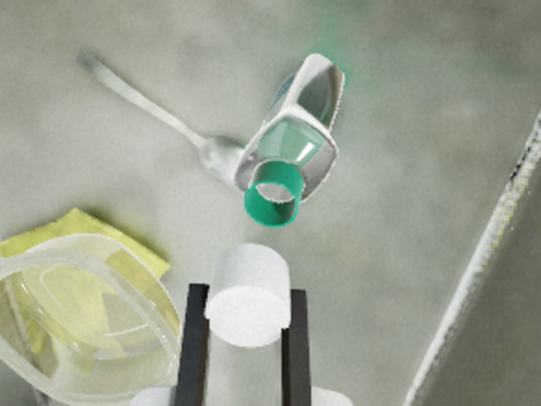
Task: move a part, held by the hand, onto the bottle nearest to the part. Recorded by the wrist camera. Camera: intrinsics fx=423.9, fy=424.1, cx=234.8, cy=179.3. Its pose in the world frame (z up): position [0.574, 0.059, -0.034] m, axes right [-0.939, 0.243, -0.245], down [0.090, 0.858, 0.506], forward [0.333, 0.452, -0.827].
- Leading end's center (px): (250,273)
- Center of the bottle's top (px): (270,205)
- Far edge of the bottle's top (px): (264,226)
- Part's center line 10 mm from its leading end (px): (248,297)
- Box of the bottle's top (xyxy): [243, 181, 298, 227]
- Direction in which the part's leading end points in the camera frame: [0.09, -0.49, 0.87]
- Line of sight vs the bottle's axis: 35.6°
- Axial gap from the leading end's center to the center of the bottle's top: 31.4 mm
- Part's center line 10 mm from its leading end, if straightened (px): (243,297)
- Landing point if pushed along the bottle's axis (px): (269,214)
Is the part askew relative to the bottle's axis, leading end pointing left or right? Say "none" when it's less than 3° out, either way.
Left
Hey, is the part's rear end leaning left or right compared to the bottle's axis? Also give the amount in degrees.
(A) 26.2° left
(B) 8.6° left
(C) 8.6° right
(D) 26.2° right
C
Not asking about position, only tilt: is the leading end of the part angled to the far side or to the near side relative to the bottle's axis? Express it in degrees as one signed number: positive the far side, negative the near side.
3.6
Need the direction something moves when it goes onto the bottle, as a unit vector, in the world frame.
[0.00, 0.00, -1.00]
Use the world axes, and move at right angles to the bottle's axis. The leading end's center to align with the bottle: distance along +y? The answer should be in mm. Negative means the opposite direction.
-4.1
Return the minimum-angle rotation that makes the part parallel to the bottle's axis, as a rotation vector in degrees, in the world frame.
[1, 9, 0]
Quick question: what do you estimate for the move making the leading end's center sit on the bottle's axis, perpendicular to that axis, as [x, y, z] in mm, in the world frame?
[-1.5, -4.1, 0.0]
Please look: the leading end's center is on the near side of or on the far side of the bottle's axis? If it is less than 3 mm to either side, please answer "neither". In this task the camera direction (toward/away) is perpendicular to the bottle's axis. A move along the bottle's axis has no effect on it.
Far side
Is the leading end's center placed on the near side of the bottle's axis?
No
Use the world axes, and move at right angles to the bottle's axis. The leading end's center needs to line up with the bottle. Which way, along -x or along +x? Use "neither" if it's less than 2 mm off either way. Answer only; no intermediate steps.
neither
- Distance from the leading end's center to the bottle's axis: 4.4 mm
